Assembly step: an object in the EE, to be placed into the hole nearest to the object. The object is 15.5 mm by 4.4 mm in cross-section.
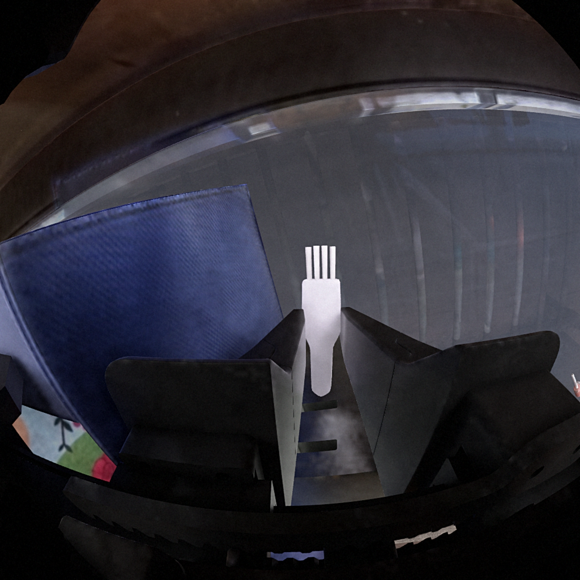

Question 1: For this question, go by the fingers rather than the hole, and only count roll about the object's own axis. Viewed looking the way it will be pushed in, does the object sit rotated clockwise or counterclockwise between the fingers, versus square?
clockwise

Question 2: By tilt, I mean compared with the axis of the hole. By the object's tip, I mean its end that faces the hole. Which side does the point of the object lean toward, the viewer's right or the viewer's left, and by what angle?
The viewer's left, 14°

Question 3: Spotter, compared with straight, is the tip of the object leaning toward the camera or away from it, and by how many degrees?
Toward the camera, 11°

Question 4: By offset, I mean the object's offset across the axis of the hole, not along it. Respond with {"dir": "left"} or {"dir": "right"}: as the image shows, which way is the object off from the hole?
{"dir": "right"}

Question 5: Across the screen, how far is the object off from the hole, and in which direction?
2 mm to the right
